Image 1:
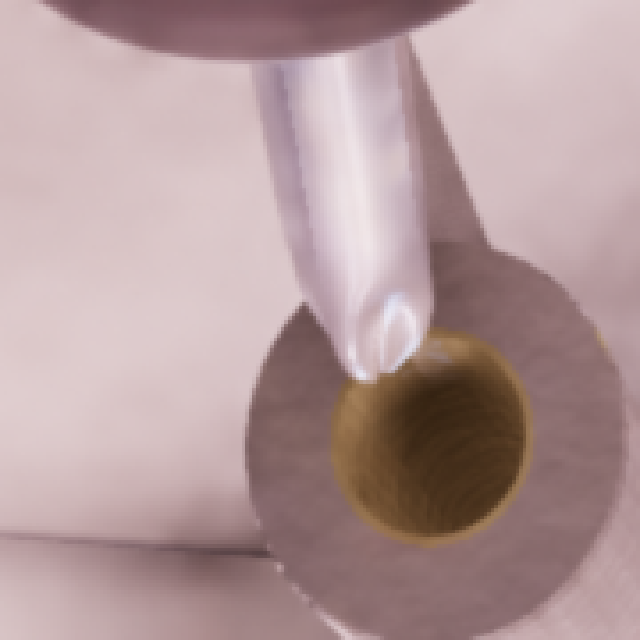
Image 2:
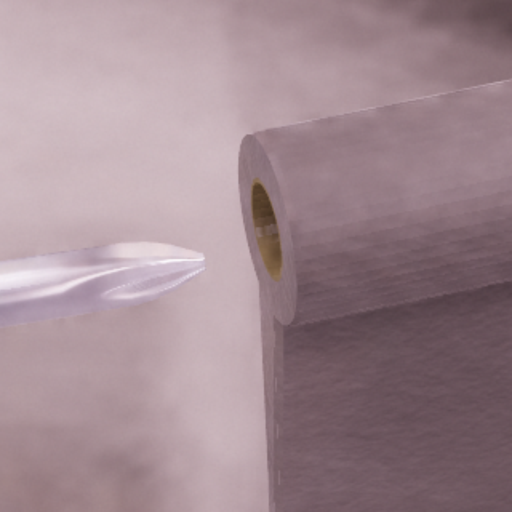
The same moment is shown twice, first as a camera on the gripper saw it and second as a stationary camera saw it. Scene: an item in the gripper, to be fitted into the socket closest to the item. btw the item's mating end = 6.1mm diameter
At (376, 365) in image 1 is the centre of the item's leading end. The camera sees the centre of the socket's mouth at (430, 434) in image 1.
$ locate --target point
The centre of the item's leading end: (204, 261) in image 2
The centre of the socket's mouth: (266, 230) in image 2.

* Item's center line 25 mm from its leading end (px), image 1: (328, 58)
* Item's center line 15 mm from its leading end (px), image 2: (43, 288)
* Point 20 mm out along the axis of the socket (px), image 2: (52, 273)
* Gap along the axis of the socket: 6.1 mm
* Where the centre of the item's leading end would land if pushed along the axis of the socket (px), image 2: (268, 248)
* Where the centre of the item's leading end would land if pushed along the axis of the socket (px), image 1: (406, 405)
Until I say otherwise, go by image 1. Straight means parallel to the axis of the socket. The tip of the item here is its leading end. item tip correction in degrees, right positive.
9
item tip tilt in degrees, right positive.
-9
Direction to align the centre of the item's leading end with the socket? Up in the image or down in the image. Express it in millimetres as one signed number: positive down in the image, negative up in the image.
1.4
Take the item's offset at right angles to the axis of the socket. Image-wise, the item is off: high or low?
High
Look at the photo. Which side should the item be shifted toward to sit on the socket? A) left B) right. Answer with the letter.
B
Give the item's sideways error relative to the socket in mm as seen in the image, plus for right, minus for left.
-1.1 mm
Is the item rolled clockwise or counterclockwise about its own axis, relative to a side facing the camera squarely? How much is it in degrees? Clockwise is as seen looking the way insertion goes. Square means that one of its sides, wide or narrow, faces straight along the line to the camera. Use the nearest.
Counterclockwise, 20°
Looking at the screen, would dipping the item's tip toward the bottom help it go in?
No
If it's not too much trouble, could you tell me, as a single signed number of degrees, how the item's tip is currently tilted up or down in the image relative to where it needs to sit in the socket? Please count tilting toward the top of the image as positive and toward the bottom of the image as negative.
-9°
